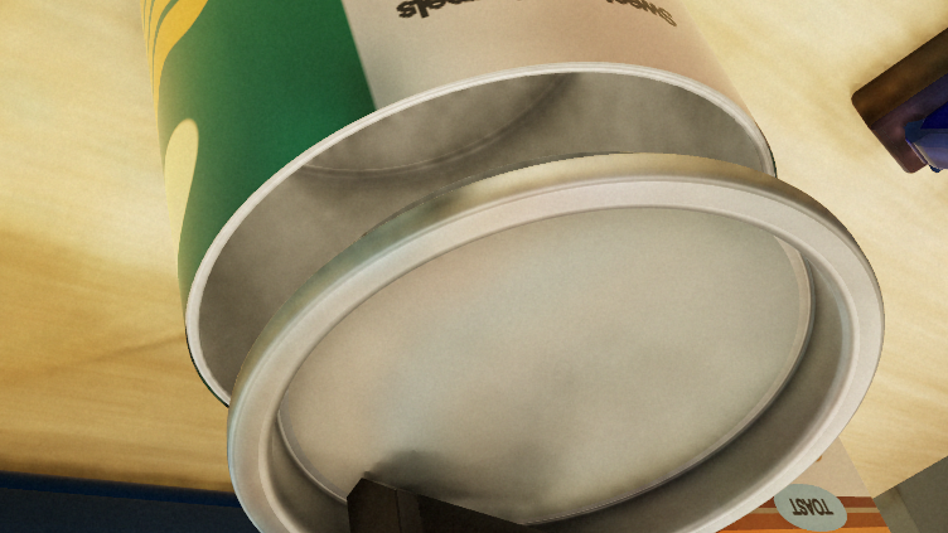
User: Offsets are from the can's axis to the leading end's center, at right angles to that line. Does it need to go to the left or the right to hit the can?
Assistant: left
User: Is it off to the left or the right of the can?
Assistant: right
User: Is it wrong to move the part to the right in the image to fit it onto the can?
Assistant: Yes
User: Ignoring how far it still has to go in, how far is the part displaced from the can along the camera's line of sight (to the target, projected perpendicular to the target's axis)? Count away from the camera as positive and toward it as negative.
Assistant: +4 mm
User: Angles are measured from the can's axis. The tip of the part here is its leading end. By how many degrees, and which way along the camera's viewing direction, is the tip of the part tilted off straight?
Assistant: 9° away from the camera
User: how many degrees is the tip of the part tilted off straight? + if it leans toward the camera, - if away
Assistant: -9°
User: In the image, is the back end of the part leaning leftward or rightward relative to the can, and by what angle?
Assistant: Leftward, 3°
